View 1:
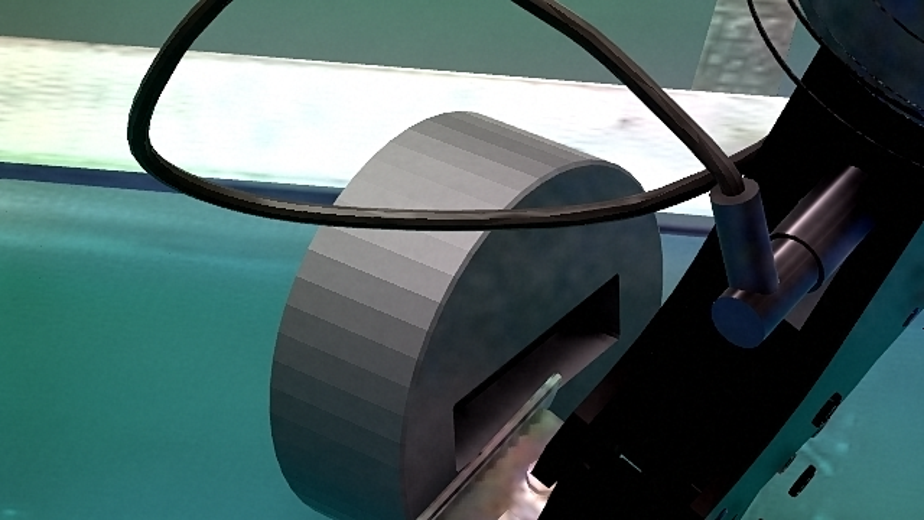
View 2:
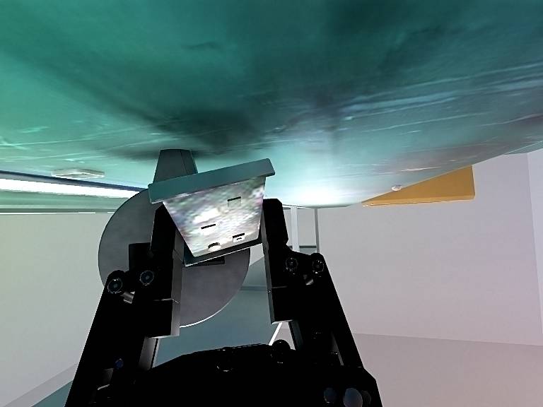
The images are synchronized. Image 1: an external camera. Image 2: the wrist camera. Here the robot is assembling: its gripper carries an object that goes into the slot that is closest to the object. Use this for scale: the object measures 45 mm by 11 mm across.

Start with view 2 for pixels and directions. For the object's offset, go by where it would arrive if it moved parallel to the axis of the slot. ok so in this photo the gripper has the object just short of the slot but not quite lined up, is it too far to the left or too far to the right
too far to the right
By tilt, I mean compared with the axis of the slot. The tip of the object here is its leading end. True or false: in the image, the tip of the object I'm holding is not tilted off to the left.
True
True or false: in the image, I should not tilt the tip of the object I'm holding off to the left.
False
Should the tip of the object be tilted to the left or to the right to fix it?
The tip should be tilted to the left.
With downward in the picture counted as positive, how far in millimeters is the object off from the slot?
-5.0 mm
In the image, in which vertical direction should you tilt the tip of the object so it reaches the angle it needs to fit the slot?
Up
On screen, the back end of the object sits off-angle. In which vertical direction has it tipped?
Up
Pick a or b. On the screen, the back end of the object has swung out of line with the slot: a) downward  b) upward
b
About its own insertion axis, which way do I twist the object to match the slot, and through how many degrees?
Clockwise, through 13 degrees.
